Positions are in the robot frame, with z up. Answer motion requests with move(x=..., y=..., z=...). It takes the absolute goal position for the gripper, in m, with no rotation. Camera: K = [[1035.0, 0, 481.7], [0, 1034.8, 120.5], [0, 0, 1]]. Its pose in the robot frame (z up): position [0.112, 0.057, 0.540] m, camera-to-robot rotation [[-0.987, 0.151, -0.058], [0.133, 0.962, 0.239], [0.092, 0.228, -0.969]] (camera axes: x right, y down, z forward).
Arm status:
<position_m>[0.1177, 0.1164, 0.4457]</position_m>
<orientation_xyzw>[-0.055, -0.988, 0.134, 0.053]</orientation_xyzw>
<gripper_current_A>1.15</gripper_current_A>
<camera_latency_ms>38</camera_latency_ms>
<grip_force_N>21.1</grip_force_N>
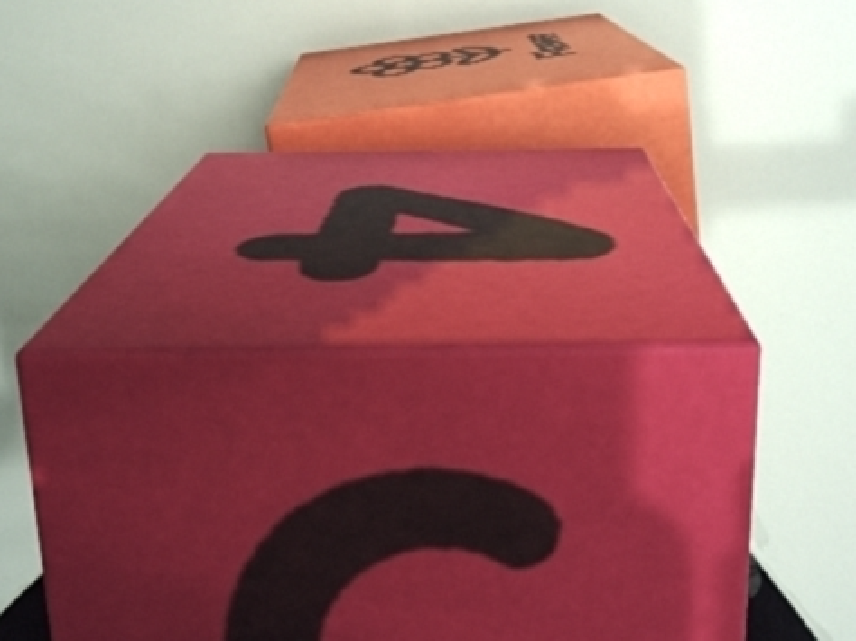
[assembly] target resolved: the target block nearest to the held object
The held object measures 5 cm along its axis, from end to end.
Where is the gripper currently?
[0.1177, 0.1164, 0.4457]
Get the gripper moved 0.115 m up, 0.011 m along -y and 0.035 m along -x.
move(x=0.0827, y=0.1054, z=0.5607)
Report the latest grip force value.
21.1 N
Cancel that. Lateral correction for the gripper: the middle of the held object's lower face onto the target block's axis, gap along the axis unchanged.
move(x=0.1078, y=0.1120, z=0.4457)
